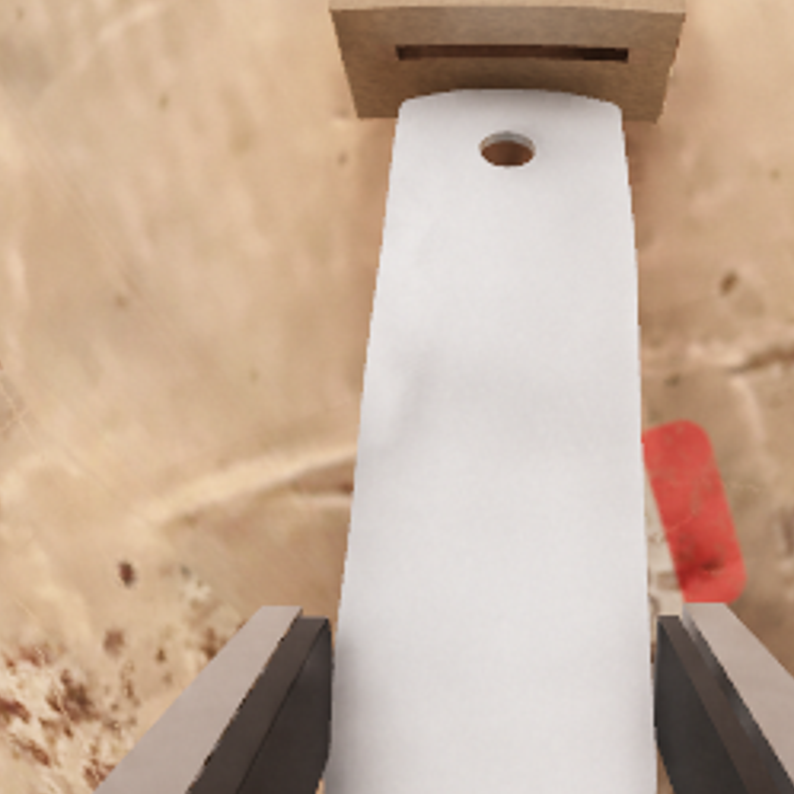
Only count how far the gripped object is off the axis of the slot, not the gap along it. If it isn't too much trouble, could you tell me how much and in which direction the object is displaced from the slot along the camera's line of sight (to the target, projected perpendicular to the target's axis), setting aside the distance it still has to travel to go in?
7 mm away from the camera
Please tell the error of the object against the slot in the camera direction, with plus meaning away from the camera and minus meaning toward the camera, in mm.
+7 mm
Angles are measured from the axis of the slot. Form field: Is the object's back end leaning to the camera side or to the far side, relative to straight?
The back end leans 13° to the camera side.
